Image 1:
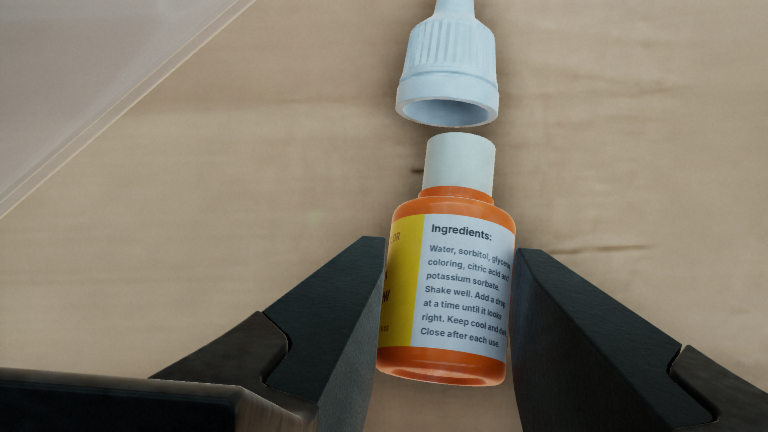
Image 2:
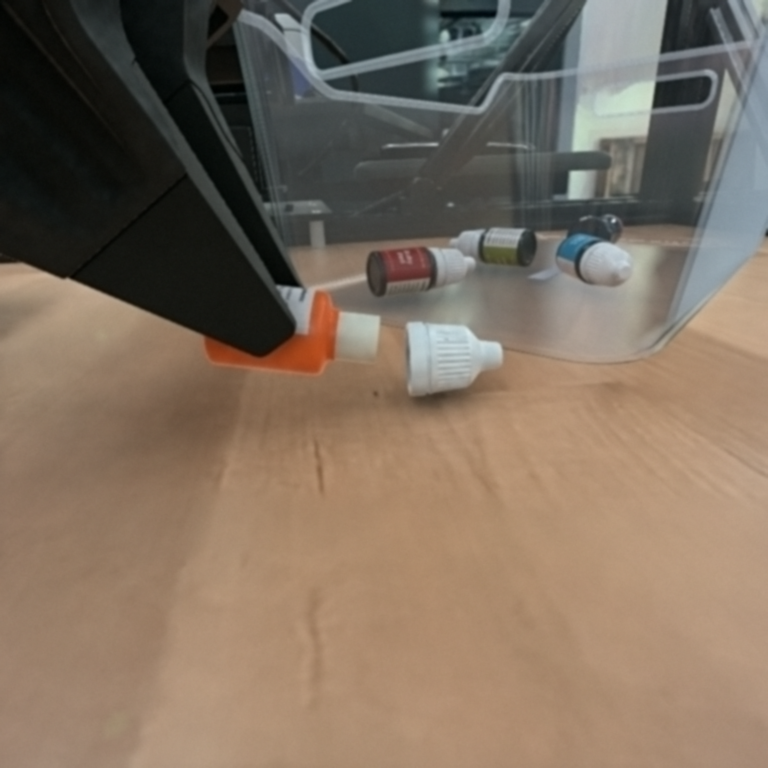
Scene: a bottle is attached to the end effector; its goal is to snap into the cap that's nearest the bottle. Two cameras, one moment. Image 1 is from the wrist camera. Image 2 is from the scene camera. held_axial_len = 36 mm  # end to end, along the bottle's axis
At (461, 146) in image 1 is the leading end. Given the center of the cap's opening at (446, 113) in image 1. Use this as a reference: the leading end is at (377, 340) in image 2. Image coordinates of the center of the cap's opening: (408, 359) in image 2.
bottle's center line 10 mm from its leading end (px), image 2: (332, 335)

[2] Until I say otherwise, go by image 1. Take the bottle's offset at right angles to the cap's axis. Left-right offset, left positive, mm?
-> -2.8 mm

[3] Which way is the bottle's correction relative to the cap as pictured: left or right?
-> Left
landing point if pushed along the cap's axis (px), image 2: (408, 338)
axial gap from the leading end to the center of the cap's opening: 7.1 mm
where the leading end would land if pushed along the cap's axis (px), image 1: (464, 103)

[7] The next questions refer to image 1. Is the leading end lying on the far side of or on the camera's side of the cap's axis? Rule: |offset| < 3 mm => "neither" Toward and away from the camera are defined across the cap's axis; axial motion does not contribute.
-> camera's side

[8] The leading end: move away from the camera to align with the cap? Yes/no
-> yes

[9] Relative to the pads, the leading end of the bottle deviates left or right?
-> right

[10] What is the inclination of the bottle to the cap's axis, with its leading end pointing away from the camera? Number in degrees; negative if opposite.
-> 9

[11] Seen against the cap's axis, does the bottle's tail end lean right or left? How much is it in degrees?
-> 1 degree left
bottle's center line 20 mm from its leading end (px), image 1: (449, 269)
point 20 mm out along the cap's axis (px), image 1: (436, 231)

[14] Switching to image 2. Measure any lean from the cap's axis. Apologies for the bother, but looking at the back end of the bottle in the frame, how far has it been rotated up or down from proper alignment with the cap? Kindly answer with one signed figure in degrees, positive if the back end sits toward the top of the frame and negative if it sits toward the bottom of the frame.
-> +9°

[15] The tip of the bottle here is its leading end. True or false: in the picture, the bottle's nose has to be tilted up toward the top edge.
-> True
